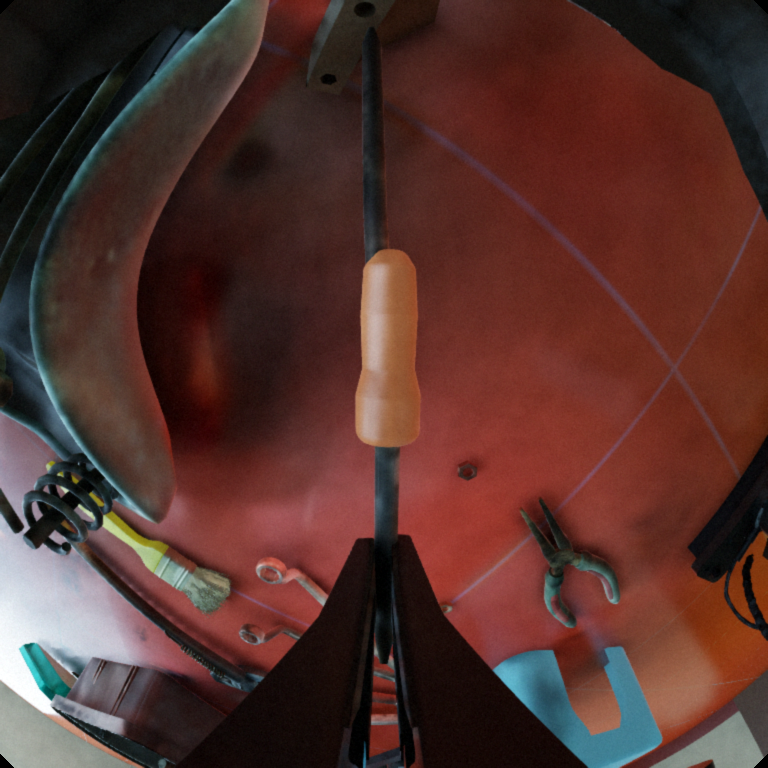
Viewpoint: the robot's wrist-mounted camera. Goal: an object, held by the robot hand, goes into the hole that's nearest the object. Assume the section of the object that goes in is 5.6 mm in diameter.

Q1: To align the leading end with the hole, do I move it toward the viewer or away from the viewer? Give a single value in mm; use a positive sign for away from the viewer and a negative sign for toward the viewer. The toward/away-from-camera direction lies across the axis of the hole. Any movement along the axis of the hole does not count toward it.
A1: -6

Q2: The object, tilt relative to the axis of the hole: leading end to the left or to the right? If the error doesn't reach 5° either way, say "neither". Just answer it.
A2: neither

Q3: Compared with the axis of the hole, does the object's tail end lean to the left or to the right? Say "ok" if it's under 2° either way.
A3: ok

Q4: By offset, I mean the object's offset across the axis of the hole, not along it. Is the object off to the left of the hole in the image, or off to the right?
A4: It's off to the right.

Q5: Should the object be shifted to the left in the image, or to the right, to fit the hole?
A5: It should be shifted to the left.

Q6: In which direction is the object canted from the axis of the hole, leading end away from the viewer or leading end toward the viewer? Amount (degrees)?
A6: 7.6° toward

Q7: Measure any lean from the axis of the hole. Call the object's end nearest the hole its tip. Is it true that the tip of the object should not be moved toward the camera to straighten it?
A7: Yes
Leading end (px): x=371, y=28
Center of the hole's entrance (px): x=364, y=9
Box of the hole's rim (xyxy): [353, 2, 375, 17]
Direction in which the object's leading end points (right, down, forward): [-0.01, -0.99, -0.11]
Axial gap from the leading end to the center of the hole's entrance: 3 mm
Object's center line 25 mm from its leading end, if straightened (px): x=371, y=76
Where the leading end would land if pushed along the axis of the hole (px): x=371, y=23
